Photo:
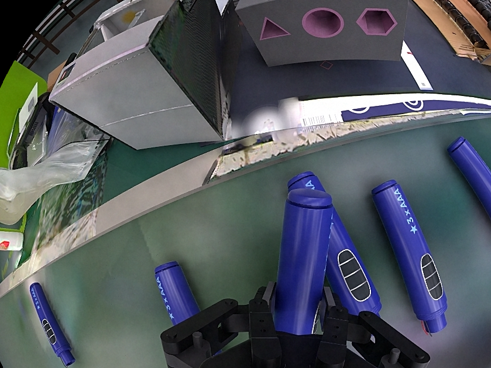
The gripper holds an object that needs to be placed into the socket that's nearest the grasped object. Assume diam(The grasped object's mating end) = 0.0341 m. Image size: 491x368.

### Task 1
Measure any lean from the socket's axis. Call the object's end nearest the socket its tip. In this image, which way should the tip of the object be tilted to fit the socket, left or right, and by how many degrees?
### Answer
Left, 2.8 degrees
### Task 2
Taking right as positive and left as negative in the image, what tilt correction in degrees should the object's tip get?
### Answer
-2.8°
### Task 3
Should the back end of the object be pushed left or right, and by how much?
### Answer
Right, 2.8°
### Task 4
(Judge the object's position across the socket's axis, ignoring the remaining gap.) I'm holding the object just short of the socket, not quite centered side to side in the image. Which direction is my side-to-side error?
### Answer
Leftward.
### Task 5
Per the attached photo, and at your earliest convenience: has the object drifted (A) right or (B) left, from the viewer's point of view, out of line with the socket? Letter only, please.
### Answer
B
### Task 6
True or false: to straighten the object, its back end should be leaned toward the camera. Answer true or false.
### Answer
true
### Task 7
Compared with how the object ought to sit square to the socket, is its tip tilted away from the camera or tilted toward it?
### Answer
Toward it
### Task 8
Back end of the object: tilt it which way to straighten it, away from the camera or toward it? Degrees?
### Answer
Toward the camera, 23.2°
